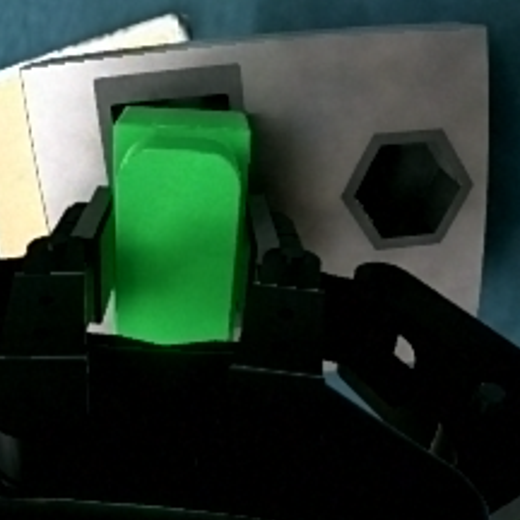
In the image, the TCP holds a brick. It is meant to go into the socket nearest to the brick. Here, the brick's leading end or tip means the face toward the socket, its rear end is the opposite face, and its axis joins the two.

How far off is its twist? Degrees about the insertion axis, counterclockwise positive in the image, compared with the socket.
-9.4
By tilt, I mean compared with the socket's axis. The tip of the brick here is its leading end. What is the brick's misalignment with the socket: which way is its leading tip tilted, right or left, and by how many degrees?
Left, 4.1 degrees
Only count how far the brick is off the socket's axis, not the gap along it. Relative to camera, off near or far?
Far
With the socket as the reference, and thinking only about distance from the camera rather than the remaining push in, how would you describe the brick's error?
Further from the camera than the target
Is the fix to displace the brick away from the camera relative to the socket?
No
